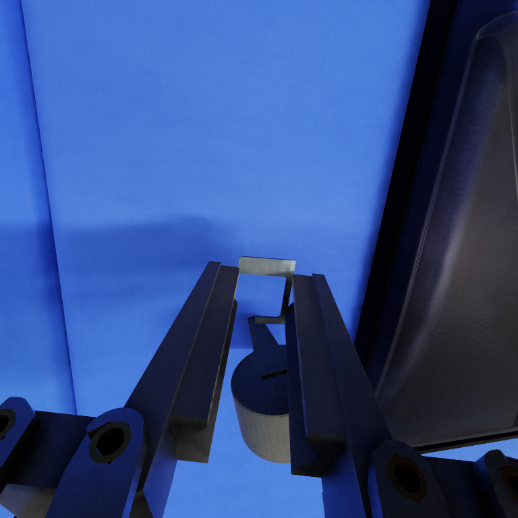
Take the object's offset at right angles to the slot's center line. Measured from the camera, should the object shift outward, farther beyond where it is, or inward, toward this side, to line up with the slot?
Inward
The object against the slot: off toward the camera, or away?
away
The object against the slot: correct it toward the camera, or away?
toward the camera
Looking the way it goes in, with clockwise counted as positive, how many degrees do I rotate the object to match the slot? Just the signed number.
-7
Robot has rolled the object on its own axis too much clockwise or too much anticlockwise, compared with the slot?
clockwise
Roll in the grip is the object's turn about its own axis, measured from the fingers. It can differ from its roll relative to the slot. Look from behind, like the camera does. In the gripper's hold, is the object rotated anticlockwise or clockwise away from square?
It's rotated anticlockwise by 7 degrees.
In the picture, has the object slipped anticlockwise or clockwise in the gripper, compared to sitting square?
anticlockwise
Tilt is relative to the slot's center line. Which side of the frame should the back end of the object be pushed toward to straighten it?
Left
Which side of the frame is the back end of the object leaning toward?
Right
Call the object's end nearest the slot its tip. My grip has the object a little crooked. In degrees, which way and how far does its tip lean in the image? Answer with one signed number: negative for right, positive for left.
15°
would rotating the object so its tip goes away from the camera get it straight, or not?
no
